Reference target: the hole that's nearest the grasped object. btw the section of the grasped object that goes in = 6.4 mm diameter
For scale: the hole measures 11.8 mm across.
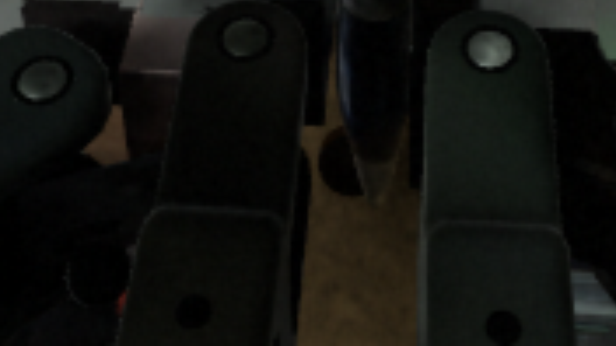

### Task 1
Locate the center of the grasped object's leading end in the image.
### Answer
[376, 202]
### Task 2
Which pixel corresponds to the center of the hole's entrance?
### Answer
[352, 160]
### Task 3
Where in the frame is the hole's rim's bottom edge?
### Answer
[352, 197]
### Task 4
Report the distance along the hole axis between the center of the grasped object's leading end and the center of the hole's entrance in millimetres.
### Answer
Hard to tell from nearly end-on: probably 1 to 26 mm. A look from the side would settle it.
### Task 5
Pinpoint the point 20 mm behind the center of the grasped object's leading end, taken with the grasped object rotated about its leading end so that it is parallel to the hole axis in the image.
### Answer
[384, 184]
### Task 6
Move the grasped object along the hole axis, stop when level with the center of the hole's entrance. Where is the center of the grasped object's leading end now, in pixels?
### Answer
[374, 207]
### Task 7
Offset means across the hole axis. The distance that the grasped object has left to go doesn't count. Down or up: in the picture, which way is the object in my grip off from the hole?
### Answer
down
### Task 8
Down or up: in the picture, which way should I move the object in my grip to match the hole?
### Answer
up
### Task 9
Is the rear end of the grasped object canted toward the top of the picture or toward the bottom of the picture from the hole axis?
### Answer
up
